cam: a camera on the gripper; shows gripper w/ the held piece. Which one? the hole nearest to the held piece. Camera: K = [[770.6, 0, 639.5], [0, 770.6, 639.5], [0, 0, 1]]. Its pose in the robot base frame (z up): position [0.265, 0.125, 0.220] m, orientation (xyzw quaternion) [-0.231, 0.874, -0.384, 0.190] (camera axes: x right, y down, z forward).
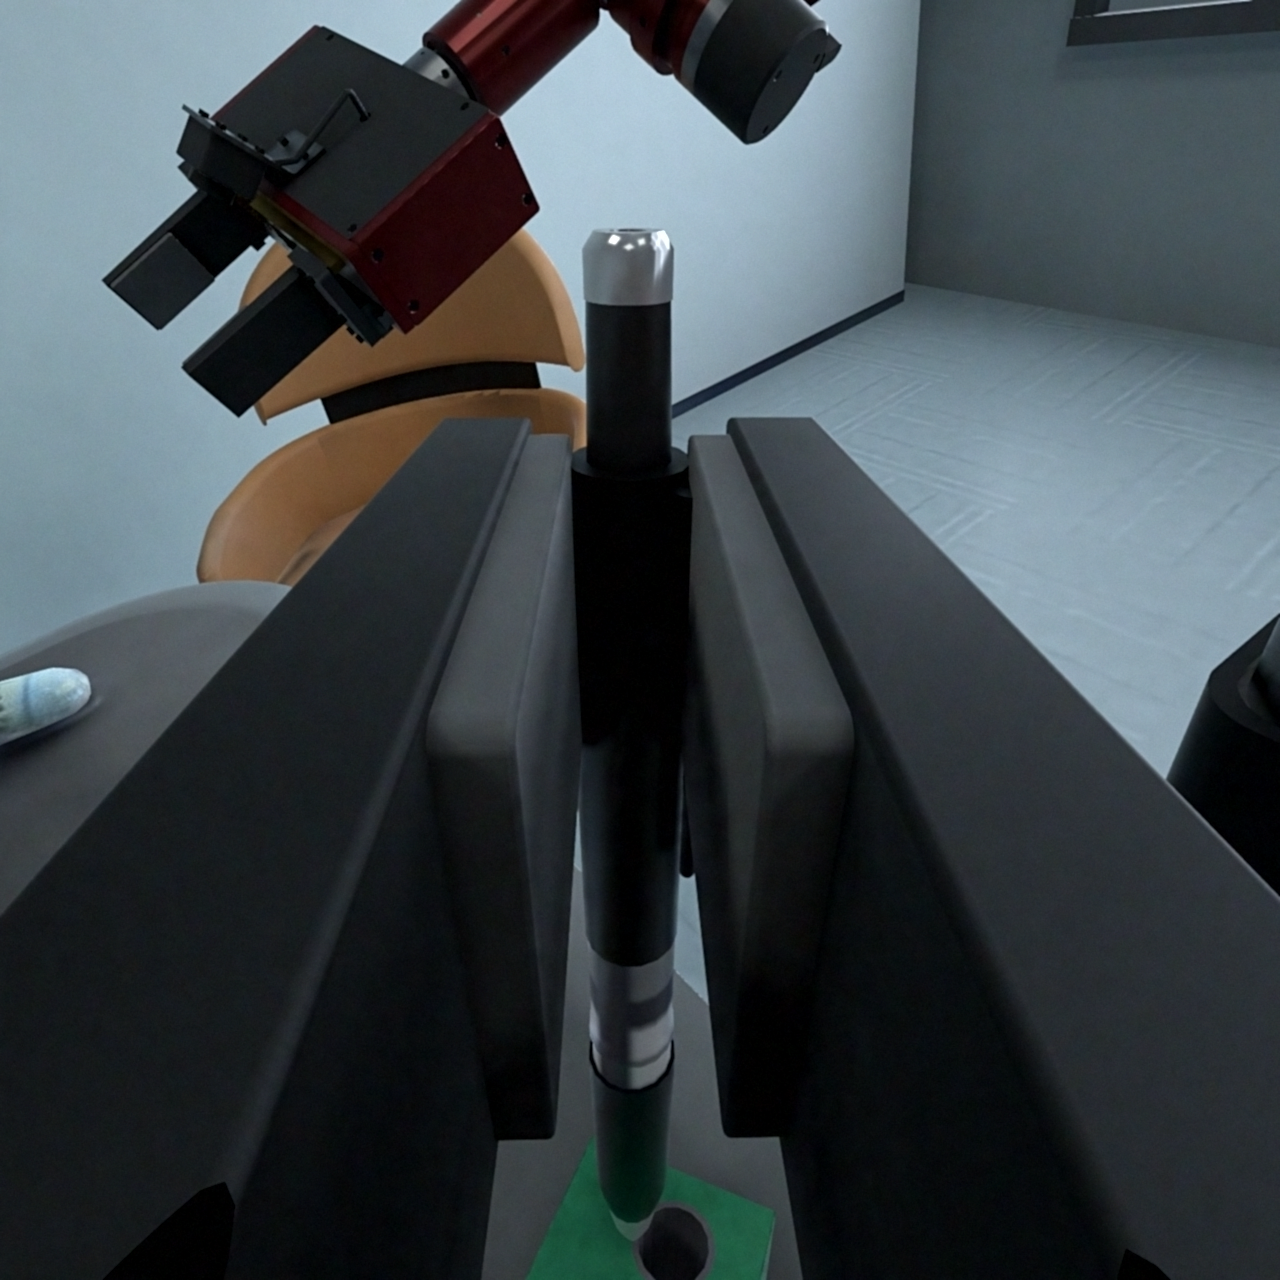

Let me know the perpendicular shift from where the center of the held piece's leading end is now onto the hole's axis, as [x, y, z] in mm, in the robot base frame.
[-5.3, -4.1, -1.3]

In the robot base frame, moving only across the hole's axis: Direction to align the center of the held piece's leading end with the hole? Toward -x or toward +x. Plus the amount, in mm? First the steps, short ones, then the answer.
Move to the right ≈ 6.8 mm, along [-0.86, -0.49, -0.16]
Move further from the camera ≈ 0.9 mm, along [0.52, -0.81, -0.28]
x: 6.8 × -0.86 + 0.9 × 0.52 = -5.4 mm
=> -x, 5.4 mm

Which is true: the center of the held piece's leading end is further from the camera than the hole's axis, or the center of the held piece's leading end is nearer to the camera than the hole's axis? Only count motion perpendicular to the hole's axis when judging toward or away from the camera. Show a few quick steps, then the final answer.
Leading end at [632, 1232], hole at [673, 1244]
Gap along the axis ≈ 4.2 mm
Pushed straight in, it lands at [632, 1247]
Its miss has a component of 6.0 px nearer to the camera
Scale that way ≈ 6.8 px/mm
Offset = 6.0 / 6.8 = 0.9 mm
=> Nearer

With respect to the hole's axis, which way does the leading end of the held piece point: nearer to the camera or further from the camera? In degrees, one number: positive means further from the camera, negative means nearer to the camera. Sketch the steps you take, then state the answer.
Leading end at [632, 1232]
50 mm back along its center line: [631, 1058]
If it were straight, that would be at [638, 1010]
The difference has a component of 46.2 px nearer to the camera
At about 6.59 px/mm, that's 46.2 / 6.59 = 7.0 mm
Its back end leans asin(7.0 / 50) = 8° that way, so its leading end points further from the camera
=> 8

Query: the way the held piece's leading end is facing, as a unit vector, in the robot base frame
[0.05, 0.20, -0.98]
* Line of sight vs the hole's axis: 28 degrees
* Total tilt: 8 degrees
